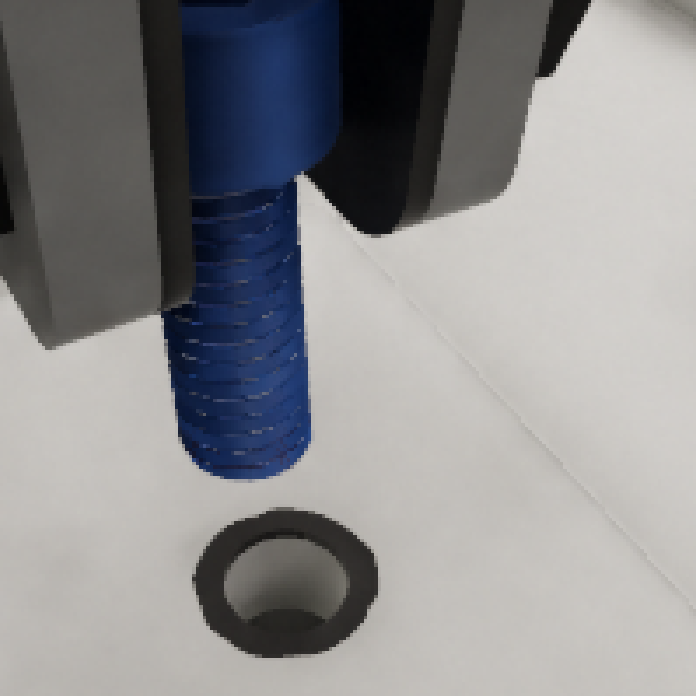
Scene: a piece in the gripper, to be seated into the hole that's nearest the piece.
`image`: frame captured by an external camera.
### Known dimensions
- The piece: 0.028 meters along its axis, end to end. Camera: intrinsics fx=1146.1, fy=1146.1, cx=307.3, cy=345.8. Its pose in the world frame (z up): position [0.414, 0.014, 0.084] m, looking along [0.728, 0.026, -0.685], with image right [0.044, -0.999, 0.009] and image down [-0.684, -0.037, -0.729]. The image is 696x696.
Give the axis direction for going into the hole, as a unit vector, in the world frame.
[0.00, 0.00, -1.00]

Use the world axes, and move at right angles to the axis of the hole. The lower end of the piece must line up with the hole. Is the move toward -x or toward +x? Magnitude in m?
0.000 m
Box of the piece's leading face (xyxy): [179, 393, 311, 481]
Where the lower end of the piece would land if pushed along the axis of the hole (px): [252, 583]
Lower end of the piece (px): [245, 435]
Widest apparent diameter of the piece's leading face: 132 px
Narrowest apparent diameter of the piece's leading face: 88 px

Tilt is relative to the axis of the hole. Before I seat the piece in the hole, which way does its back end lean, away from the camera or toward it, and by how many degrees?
Away from the camera, by 5.9 degrees.

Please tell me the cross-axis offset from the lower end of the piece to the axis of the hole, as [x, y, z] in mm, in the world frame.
[0.4, -2.4, 0.0]
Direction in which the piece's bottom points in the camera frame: [0.03, 0.79, 0.61]

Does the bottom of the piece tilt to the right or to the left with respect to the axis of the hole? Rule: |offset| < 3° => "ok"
ok

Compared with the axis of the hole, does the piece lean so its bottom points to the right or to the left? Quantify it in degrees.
Right, 1.9°

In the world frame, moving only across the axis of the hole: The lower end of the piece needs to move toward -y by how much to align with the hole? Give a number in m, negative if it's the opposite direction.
0.002
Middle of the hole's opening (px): [286, 579]
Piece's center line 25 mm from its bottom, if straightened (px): [230, 71]
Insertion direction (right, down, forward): [-0.01, 0.73, 0.68]

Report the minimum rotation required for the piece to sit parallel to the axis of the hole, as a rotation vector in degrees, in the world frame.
[2, -6, 0]
